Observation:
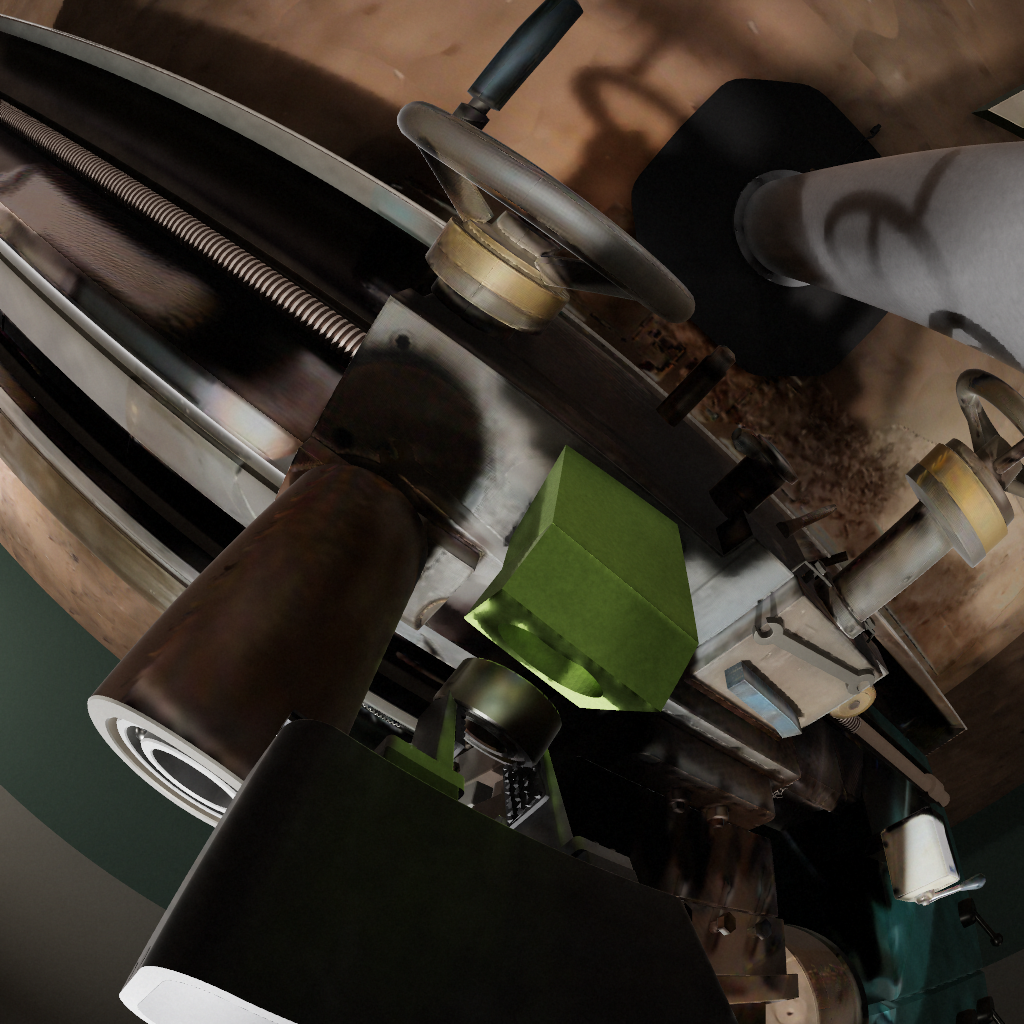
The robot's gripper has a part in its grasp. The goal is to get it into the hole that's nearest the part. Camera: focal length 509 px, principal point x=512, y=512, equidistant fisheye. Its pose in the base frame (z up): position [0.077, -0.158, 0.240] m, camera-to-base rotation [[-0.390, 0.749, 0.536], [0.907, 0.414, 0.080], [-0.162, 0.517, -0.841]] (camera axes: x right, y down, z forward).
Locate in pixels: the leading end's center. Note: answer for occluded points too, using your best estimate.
x=511, y=695
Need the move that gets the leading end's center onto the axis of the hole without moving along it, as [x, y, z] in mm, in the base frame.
[2.9, 5.5, -0.1]
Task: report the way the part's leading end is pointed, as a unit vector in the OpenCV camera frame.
[0.54, -0.60, 0.59]
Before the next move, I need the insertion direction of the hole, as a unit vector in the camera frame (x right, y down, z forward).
[0.58, -0.70, 0.41]
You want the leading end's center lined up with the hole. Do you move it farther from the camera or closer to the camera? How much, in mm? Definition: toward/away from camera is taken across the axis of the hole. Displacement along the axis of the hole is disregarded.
farther, 4 mm
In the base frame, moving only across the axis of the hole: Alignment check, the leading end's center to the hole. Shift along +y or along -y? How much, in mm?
+y, 6 mm
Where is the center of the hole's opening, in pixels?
x=549, y=662
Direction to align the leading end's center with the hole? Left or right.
right
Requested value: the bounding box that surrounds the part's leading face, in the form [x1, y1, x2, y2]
[462, 656, 562, 730]
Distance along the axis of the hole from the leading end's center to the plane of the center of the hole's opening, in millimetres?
22 mm
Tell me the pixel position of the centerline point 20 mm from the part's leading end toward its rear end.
x=484, y=732
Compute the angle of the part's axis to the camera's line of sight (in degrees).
70°
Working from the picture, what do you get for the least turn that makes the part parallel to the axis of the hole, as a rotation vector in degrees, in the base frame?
[0, 12, 4]
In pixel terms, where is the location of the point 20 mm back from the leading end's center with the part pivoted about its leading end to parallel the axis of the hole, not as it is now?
x=482, y=733
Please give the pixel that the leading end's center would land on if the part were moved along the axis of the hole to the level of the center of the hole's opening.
x=540, y=654
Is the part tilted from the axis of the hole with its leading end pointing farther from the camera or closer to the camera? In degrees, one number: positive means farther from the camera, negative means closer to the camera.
12
